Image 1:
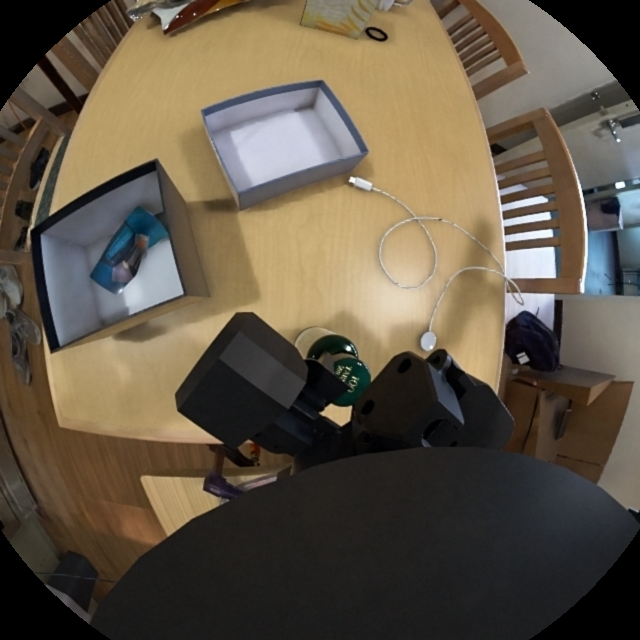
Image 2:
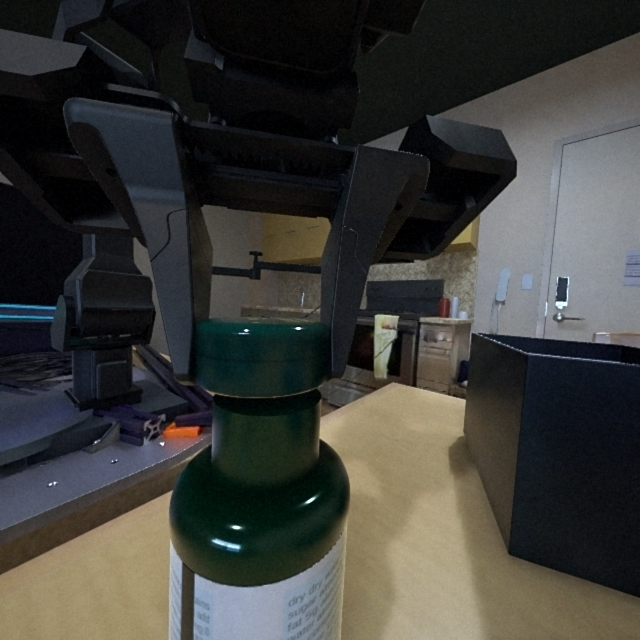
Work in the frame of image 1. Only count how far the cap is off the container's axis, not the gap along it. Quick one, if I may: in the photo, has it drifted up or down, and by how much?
Down, 6 mm
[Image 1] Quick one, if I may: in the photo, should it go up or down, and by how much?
Up, 6 mm
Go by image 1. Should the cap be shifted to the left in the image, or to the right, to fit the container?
It should be shifted to the right.
